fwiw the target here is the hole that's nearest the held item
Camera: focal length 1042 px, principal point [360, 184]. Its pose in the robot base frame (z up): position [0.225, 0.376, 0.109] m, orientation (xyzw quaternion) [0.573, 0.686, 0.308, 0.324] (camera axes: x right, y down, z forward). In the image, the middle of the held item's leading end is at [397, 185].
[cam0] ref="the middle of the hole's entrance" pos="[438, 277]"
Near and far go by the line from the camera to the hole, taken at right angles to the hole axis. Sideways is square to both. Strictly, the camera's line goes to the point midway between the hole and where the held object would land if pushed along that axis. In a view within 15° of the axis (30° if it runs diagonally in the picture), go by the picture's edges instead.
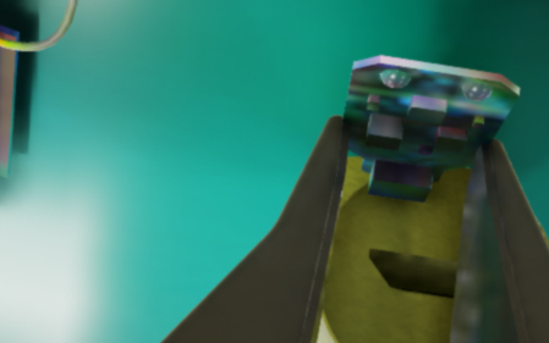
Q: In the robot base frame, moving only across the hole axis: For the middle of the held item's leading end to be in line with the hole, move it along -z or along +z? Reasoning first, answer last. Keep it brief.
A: Move right ≈ 12.6 mm, along [0.13, 0.92, 0.36]
Move to the far side ≈ -9.1 mm, along [-0.30, 0.39, -0.87]
z: 12.6 × 0.36 + -9.1 × -0.87 = 12.5 mm
Answer: +z
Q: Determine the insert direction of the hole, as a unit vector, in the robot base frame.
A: [0.94, 0.00, -0.33]
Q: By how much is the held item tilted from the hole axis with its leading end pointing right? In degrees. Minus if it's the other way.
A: +1
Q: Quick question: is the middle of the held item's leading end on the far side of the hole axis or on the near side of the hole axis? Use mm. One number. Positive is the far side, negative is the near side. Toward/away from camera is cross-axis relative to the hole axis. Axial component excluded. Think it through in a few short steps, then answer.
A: Leading end at [397, 185], hole at [438, 277]
Gap along the axis ≈ 0.7 mm
Pushed straight in, it lands at [397, 186]
Its miss has a component of 56.8 px to the far side
Scale that way ≈ 6.21 px/mm
Offset = 56.8 / 6.21 = 9.1 mm
Answer: +9.1
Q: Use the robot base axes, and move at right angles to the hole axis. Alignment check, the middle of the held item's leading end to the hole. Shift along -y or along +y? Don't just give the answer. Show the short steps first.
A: Move right ≈ 12.6 mm, along [0.13, 0.92, 0.36]
Move to the far side ≈ -9.1 mm, along [-0.30, 0.39, -0.87]
y: 12.6 × 0.92 + -9.1 × 0.39 = 8.0 mm
Answer: +y
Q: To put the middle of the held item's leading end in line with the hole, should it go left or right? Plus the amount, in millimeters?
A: Right, 12.6 mm
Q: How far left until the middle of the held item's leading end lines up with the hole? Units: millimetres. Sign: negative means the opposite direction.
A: -12.6
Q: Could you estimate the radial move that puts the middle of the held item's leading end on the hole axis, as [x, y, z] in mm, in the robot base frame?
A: [4.4, 8.1, 12.6]
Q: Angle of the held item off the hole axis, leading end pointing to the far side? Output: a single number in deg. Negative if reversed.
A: 0
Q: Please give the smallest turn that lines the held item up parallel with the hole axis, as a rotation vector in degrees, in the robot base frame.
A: [0, 1, -1]
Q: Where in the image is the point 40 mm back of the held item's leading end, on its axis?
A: [438, 83]
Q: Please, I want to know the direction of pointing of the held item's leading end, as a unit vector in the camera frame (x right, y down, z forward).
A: [-0.09, 0.31, 0.95]
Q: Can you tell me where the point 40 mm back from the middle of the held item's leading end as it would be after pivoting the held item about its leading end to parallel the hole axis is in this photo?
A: [441, 87]
